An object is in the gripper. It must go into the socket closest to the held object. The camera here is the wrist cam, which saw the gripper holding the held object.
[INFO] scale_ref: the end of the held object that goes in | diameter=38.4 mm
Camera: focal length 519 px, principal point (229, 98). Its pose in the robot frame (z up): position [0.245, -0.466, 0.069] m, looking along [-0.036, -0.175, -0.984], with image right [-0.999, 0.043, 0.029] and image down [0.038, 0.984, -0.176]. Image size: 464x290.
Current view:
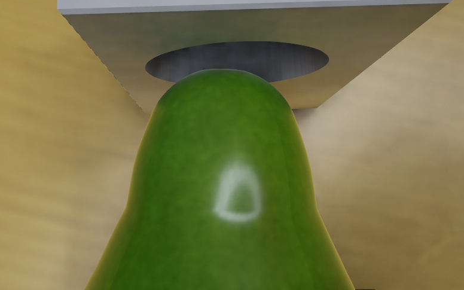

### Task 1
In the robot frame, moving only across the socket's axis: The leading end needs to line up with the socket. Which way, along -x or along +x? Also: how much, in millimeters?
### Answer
3.2 mm -x

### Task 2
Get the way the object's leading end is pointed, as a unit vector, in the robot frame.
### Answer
[-0.05, -0.99, 0.11]

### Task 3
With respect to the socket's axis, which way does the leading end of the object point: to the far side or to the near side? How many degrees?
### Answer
6° to the near side

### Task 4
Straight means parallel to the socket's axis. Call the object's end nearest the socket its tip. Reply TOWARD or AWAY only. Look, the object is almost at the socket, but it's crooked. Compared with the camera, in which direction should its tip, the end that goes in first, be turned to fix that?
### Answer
AWAY

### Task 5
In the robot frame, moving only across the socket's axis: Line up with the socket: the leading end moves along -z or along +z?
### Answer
-z

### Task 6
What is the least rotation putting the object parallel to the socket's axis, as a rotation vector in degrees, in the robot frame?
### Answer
[6, 0, 3]

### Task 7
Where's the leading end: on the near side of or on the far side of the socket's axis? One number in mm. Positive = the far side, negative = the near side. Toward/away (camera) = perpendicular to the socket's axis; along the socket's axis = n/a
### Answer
-7.1

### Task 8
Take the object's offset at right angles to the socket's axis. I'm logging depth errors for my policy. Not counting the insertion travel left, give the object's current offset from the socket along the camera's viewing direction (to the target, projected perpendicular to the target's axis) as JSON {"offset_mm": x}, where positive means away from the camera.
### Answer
{"offset_mm": -7.1}

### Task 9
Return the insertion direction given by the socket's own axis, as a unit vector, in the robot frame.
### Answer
[0.00, -1.00, 0.00]
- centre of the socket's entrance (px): (236, 67)
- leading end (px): (223, 70)
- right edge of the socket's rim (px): (327, 63)
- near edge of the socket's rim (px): (237, 41)
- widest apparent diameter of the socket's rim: 184 px
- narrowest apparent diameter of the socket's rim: 43 px
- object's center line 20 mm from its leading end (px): (221, 169)
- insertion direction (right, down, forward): [-0.04, -0.98, 0.17]
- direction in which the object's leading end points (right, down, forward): [0.01, -1.00, 0.06]
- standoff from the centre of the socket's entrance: 2.3 mm
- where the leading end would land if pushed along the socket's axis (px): (222, 59)
